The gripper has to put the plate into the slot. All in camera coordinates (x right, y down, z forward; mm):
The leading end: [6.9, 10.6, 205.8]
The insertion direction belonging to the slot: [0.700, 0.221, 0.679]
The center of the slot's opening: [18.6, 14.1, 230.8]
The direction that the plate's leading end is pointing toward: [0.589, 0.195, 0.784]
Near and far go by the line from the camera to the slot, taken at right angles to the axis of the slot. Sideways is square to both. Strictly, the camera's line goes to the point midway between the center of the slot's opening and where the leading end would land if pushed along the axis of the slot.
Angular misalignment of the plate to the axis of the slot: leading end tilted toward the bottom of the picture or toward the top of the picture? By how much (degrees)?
0.0°
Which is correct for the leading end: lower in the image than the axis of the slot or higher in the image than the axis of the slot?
Lower
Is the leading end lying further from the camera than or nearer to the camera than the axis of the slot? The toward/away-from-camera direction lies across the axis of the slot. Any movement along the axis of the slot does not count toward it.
Nearer
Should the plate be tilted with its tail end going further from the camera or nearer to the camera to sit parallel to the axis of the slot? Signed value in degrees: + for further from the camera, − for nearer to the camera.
8.9
